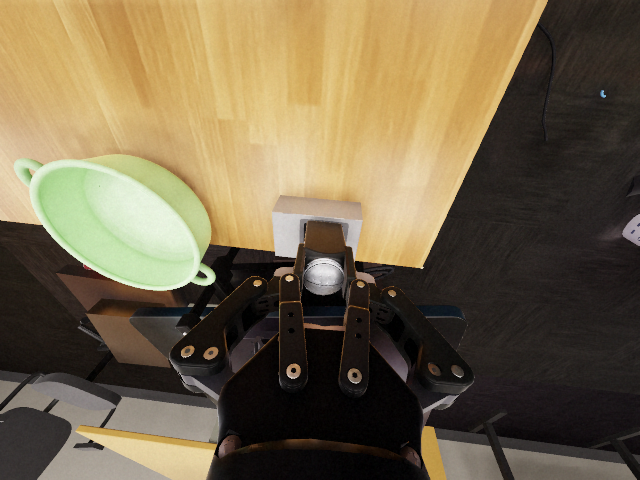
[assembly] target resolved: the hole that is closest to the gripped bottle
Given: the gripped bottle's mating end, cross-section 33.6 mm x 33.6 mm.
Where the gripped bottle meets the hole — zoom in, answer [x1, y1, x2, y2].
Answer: [240, 160, 400, 320]
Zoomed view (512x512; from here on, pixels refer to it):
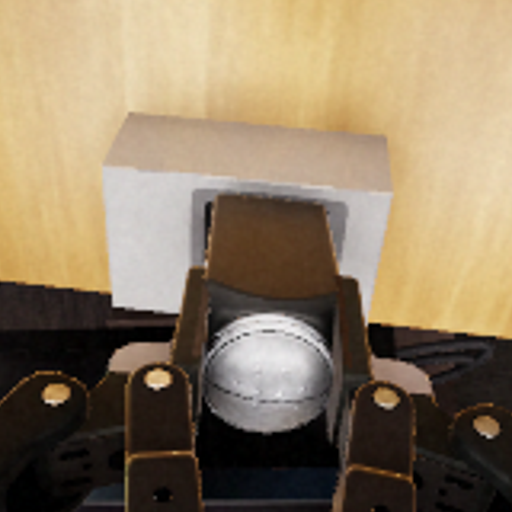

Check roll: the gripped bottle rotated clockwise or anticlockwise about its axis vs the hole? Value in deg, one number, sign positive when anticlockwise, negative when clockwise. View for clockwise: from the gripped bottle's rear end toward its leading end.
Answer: -3

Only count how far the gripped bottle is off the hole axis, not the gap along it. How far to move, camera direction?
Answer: 6.9 mm away from the camera.

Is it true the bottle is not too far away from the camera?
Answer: Yes

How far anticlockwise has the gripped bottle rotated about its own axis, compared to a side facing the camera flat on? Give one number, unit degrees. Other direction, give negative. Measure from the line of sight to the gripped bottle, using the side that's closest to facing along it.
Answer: -8

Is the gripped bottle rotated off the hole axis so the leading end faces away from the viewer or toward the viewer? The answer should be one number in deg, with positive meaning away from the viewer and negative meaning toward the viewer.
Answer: 8

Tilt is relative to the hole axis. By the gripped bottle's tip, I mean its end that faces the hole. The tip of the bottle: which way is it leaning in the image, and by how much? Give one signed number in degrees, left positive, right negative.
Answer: 4°

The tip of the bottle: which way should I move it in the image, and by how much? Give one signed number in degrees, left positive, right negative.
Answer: -4°
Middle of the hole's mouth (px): (264, 257)
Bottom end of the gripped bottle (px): (264, 246)
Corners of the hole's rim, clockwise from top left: (204, 199), (334, 212), (319, 310), (202, 298)
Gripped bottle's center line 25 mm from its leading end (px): (265, 289)
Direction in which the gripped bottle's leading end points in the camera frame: [0.00, -0.49, 0.87]
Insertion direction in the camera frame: [0.09, -0.60, 0.80]
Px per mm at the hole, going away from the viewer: 2.5
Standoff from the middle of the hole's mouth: 0.35 cm
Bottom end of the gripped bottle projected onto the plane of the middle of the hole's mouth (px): (265, 239)
